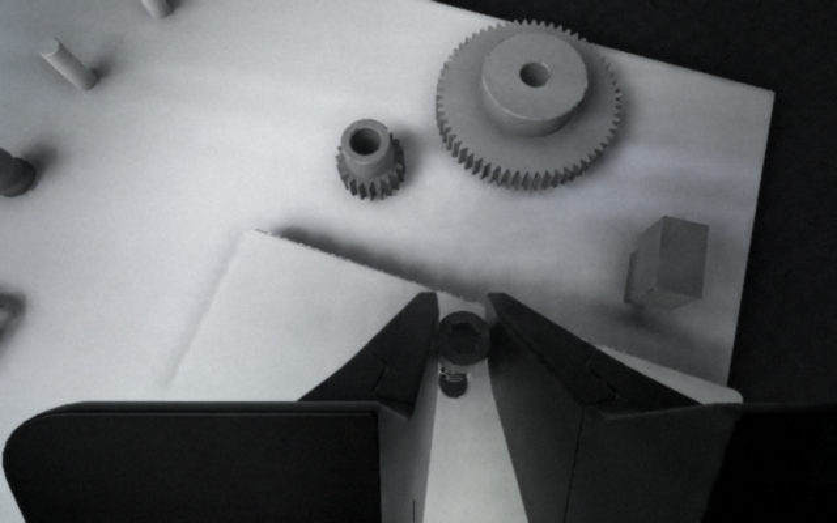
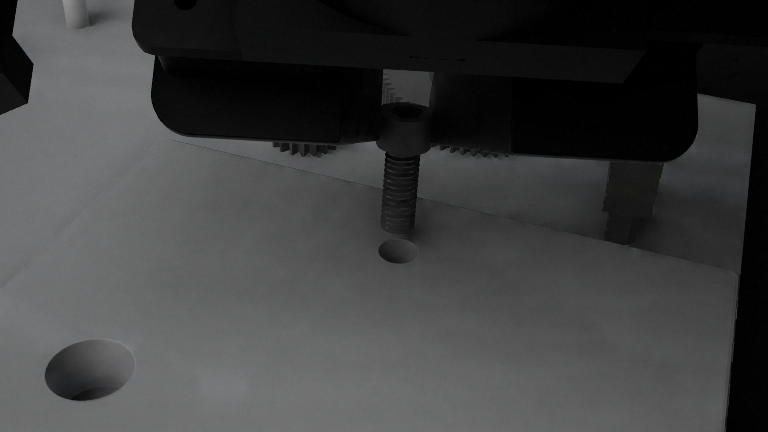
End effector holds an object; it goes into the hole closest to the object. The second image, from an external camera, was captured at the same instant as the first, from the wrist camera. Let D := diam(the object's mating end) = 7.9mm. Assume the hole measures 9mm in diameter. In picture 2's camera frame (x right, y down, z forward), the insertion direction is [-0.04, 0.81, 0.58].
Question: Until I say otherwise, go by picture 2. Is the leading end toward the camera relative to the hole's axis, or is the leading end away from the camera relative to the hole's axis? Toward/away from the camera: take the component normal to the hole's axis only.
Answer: Away
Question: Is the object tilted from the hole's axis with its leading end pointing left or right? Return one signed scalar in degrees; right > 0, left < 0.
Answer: -1
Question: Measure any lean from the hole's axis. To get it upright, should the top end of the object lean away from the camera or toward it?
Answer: toward
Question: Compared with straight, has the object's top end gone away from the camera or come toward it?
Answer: Away
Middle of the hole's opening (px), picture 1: (455,381)
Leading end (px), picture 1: (454,367)
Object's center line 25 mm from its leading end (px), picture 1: (462,341)
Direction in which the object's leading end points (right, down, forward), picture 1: [0.00, 0.43, 0.90]
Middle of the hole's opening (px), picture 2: (398,250)
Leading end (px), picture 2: (397,226)
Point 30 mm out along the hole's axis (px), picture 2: (405,139)
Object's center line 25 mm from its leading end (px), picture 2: (405,125)
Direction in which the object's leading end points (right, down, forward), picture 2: [-0.06, 0.89, 0.46]
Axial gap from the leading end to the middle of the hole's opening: 4.5 mm
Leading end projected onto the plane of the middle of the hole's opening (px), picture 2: (396,241)
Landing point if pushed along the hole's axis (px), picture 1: (453,368)
